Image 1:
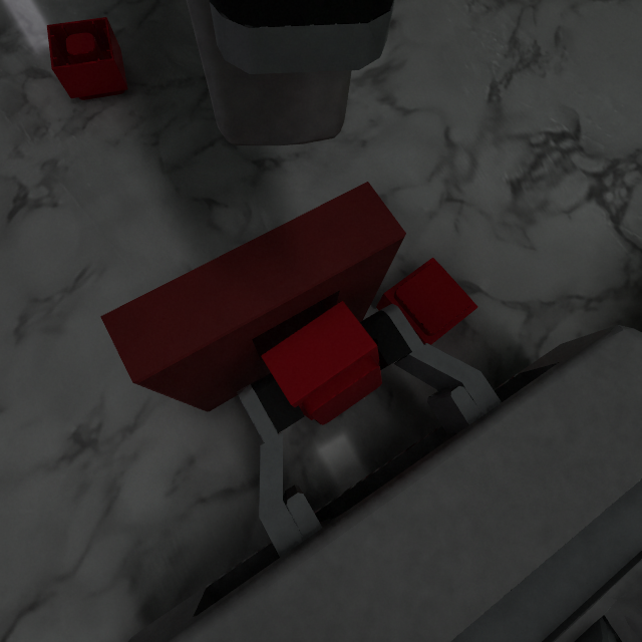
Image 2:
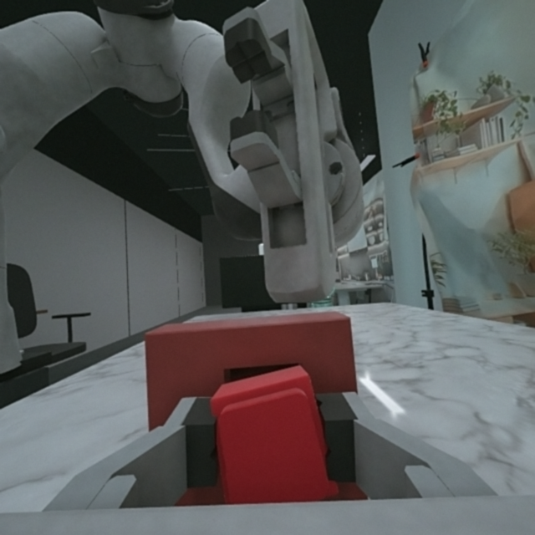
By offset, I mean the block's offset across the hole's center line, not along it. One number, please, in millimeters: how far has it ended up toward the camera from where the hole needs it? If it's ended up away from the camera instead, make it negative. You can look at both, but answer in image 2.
-1.0 mm
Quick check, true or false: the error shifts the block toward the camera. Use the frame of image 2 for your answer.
False
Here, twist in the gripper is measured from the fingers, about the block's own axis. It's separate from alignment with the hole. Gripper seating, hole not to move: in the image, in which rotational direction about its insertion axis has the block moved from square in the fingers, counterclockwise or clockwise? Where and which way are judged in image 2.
Counterclockwise
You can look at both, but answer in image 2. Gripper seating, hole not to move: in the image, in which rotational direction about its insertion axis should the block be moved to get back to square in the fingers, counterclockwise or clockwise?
Clockwise
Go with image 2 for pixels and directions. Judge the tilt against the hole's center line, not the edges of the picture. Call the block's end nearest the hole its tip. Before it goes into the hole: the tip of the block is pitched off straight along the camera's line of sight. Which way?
Away from the lens
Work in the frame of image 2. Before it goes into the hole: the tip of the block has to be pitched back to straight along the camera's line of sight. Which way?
Toward the lens
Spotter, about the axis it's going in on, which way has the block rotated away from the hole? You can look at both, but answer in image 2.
Counterclockwise
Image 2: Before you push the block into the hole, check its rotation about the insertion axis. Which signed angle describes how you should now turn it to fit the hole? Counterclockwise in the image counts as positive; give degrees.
-8.4°
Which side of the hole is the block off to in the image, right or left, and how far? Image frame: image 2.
Right, 1.7 mm
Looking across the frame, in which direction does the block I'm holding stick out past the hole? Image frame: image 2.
To the right.
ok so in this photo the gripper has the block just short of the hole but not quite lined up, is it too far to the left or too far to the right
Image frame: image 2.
too far to the right
